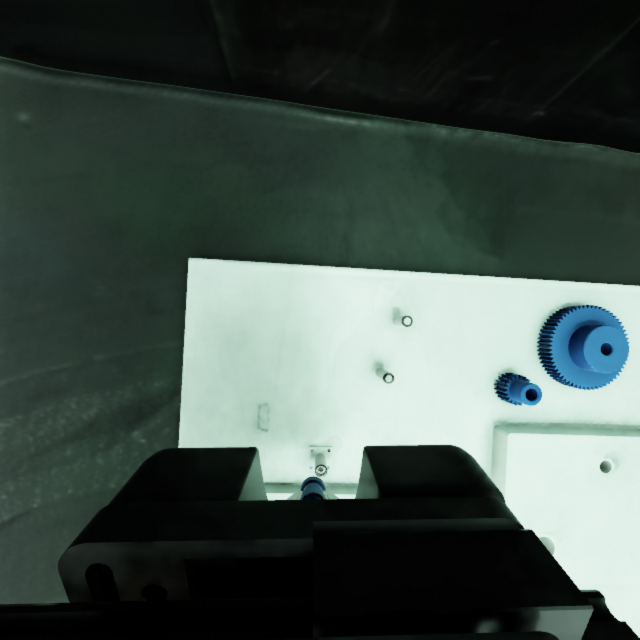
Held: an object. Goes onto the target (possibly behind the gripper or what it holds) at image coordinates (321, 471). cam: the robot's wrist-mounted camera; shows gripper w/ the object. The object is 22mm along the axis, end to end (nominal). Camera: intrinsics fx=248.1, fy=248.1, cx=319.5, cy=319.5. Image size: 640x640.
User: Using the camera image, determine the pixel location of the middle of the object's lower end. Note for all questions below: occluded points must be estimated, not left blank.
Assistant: (313, 488)
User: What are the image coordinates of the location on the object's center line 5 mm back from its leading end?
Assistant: (313, 494)
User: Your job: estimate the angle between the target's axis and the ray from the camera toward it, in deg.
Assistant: 31
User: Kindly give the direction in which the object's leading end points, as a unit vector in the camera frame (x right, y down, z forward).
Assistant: [-0.02, 0.08, 1.00]
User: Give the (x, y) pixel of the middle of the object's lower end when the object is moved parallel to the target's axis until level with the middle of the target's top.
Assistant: (312, 467)
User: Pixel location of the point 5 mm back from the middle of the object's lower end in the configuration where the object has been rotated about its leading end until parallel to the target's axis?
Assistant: (313, 494)
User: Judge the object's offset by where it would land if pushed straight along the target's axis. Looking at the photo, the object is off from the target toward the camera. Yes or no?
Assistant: Yes
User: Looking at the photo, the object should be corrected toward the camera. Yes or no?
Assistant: No
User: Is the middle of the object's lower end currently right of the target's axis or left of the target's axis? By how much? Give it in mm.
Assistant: 5.7 mm left
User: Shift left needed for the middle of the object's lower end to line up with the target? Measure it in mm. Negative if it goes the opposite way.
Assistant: -5.7
